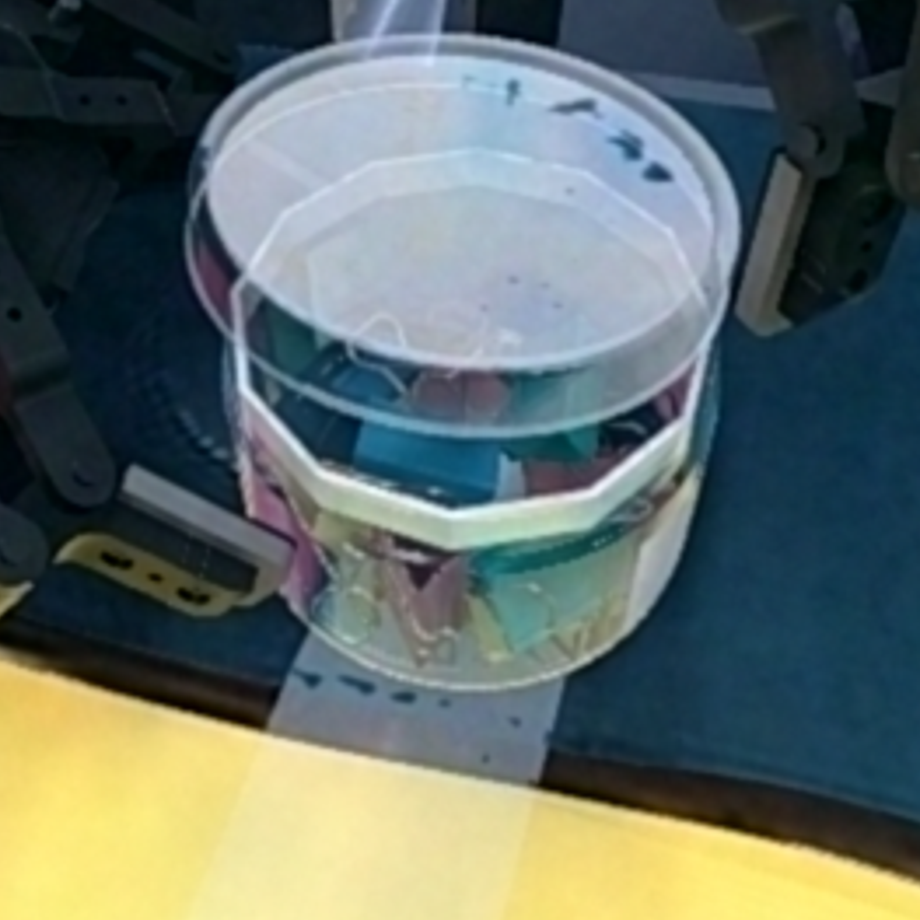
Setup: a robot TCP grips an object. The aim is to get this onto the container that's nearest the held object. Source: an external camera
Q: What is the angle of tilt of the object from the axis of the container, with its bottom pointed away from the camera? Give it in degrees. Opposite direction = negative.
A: -5.5
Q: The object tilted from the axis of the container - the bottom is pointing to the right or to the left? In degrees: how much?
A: left, 5.2°
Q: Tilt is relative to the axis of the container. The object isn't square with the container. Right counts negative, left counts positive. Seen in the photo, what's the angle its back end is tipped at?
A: -5.2°
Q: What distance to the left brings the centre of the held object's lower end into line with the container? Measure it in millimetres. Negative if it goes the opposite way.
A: -3.0
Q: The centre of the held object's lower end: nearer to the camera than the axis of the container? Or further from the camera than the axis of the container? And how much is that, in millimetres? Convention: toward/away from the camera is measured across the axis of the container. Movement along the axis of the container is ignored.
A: further, 6.7 mm
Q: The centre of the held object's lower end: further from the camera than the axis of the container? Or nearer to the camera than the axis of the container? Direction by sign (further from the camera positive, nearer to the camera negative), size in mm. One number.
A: 6.7
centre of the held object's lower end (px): x=455, y=228
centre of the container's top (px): x=469, y=305
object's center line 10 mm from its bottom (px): x=460, y=188
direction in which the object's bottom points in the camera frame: [-0.05, 0.77, 0.63]
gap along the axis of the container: 14.9 mm
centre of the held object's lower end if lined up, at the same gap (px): x=470, y=254
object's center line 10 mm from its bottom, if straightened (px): x=455, y=191
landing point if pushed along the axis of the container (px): x=454, y=280
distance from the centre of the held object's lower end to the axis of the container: 7.3 mm
